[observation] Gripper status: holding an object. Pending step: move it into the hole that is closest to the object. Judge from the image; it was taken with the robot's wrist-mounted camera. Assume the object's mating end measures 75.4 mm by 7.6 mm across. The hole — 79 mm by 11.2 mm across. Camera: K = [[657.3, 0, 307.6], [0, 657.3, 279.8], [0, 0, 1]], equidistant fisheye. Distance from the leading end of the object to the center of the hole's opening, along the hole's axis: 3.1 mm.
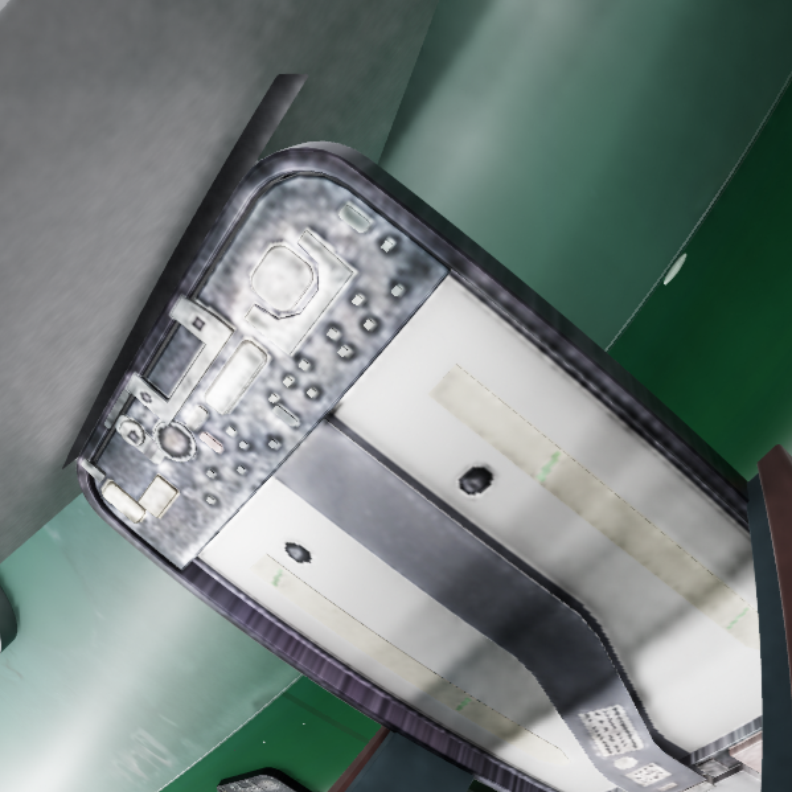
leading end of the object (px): [155, 332]
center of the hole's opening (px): [159, 304]
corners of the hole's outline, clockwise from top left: [276, 73], [310, 73], [95, 442], [59, 471]
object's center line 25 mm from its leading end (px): [291, 445]
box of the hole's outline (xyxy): [59, 73, 310, 471]
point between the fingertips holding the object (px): [604, 628]
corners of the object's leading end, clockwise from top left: [259, 146], [284, 139], [93, 449], [68, 470]
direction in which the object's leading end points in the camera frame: [-0.78, -0.62, 0.08]
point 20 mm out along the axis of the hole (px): [263, 390]
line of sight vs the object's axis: 78°
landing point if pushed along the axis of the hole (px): [139, 318]
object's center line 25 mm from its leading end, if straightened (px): [292, 444]

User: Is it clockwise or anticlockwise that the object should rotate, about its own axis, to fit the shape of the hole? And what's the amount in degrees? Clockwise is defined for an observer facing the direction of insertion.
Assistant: 0°

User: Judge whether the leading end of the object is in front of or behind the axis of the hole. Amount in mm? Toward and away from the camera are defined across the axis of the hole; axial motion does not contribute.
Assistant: 3 mm in front

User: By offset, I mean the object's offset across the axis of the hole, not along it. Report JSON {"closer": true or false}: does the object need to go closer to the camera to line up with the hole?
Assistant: {"closer": false}

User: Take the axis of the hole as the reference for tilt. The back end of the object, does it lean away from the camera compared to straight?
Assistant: Yes

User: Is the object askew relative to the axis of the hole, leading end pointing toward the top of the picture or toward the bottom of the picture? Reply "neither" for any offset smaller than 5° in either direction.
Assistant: neither
